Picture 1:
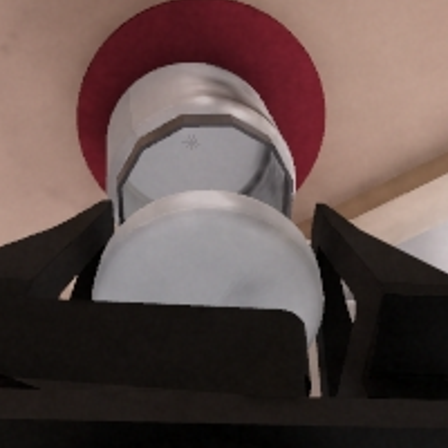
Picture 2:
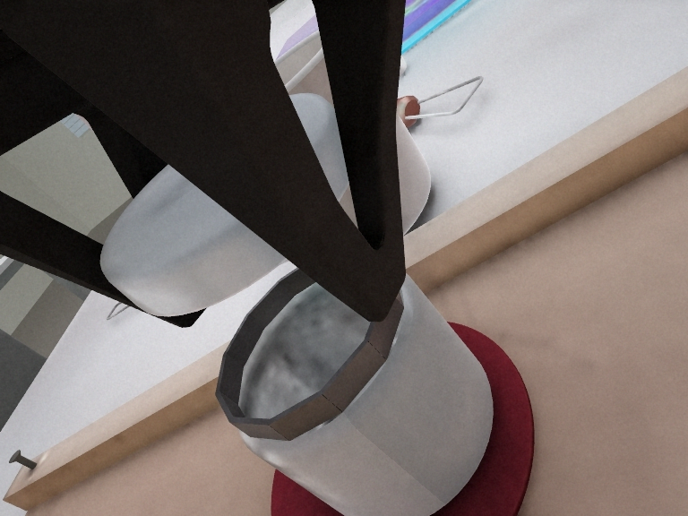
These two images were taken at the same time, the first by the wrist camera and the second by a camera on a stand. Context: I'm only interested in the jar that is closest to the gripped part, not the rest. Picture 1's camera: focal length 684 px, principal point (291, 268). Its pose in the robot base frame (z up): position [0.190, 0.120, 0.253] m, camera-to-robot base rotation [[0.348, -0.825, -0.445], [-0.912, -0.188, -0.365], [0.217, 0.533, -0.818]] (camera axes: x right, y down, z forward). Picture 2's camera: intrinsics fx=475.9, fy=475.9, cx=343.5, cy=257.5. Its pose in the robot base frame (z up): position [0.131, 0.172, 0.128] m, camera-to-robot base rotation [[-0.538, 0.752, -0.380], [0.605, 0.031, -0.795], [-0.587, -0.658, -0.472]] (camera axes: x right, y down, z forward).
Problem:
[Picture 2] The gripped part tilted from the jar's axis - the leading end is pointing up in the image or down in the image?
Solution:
Down

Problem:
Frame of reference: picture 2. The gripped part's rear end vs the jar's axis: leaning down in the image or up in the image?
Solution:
Up

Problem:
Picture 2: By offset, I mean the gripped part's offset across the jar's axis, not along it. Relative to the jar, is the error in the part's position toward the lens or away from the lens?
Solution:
Away from the lens

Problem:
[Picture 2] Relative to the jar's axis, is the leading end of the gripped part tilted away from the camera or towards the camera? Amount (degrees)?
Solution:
8° away

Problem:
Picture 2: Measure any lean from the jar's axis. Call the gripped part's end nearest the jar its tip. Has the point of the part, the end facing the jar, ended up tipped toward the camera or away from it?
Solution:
Away from it

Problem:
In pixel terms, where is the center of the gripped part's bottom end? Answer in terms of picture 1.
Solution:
(210, 290)

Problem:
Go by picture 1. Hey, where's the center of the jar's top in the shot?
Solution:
(207, 206)

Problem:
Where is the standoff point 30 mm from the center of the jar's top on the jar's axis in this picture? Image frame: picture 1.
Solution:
(220, 257)

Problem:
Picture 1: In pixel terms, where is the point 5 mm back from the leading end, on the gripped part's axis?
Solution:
(210, 300)

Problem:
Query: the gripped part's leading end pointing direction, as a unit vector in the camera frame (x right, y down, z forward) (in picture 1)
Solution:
[-0.07, -0.52, 0.85]

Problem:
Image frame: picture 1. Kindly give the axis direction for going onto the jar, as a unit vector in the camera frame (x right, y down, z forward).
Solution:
[-0.22, -0.53, 0.82]

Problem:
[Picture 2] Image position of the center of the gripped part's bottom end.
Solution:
(240, 210)

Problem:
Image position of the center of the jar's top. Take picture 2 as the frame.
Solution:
(296, 324)

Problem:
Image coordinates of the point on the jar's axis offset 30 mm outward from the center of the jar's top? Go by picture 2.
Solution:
(211, 244)

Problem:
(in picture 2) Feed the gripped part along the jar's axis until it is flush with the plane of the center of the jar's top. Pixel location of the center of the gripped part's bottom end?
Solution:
(319, 291)

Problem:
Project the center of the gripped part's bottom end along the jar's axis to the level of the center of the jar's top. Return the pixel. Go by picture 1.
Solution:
(199, 236)

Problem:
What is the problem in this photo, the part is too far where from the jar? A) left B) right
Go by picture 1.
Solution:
A

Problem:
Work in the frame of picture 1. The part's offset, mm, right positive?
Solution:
-4.7 mm
